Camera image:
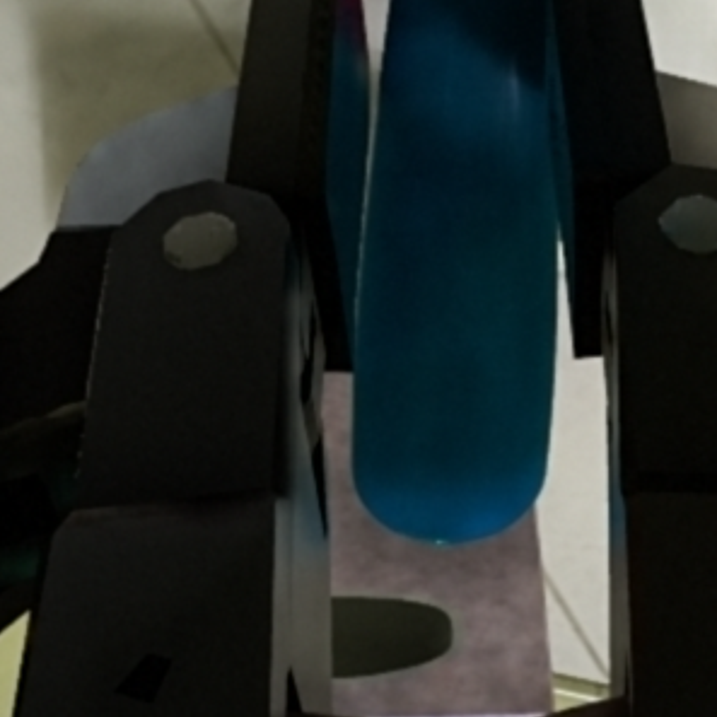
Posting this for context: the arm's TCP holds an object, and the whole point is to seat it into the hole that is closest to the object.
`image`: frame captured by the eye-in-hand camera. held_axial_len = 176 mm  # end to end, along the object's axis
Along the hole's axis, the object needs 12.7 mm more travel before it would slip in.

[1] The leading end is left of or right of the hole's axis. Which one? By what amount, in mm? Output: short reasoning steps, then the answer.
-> Leading end at [448, 532], hole at [340, 636]
Gap along the axis ≈ 12.7 mm
Pushed straight in, it lands at [445, 606]
Its miss has a component of 103.9 px right
Scale that way ≈ 8.23 px/mm
Offset = 103.9 / 8.23 = 12.6 mm
Answer: Right, 12.6 mm
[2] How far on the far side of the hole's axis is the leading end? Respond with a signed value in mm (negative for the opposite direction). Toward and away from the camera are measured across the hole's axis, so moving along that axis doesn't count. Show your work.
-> Leading end at [448, 532], hole at [340, 636]
Gap along the axis ≈ 12.7 mm
Pushed straight in, it lands at [445, 606]
Its miss has a component of 27.8 px away from the camera
Scale that way ≈ 6.77 px/mm
Offset = 27.8 / 6.77 = 4.1 mm
Answer: 4.1
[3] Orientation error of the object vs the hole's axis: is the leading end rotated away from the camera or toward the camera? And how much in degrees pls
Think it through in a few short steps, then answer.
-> Leading end at [448, 532]
50 mm back along its center line: [465, 198]
If it were straight, that would be at [464, 184]
The difference has a component of 13.7 px toward the camera
At about 5.5 px/mm, that's 13.7 / 5.5 = 2.5 mm
Its tail end leans asin(2.5 / 50) = 3° that way, so its leading end points away from the camera
Answer: Away, 3°
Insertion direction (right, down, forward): [-0.07, 0.88, 0.48]
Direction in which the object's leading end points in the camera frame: [-0.08, 0.85, 0.52]
